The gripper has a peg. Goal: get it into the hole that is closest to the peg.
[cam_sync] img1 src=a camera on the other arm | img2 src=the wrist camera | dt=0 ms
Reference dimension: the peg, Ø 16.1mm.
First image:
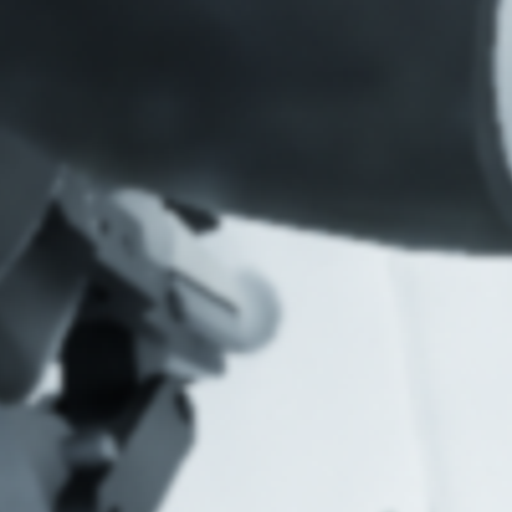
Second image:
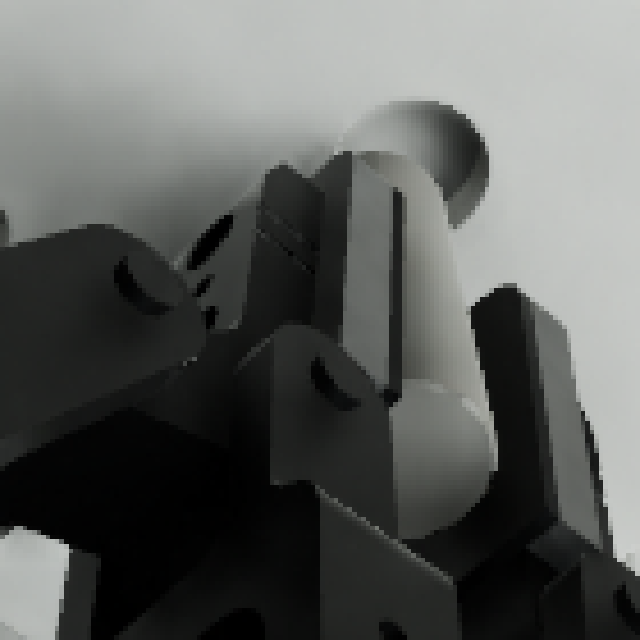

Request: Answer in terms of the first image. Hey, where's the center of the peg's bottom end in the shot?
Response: (206, 304)
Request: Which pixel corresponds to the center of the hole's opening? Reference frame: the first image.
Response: (238, 308)
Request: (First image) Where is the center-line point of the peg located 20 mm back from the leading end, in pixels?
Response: (179, 278)
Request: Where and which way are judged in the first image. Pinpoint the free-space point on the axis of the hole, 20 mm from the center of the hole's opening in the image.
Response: (214, 284)
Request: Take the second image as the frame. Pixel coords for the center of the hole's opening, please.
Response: (410, 172)
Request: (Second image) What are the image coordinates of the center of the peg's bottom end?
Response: (372, 216)
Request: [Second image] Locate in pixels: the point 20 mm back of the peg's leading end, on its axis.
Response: (383, 303)
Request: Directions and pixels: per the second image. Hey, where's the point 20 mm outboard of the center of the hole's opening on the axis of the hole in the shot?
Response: (429, 253)
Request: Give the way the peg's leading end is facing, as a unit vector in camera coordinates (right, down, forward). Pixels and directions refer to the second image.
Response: [-0.03, -0.42, 0.91]
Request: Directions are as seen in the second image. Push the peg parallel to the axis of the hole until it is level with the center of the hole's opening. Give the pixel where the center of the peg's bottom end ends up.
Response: (369, 204)
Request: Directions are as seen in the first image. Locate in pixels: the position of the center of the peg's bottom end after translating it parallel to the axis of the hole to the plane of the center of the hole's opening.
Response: (210, 308)
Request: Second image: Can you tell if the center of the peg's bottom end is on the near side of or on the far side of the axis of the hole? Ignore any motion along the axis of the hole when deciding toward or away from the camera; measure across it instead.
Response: far side
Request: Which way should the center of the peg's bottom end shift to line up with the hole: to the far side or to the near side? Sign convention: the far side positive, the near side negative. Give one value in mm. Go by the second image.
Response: -2.8
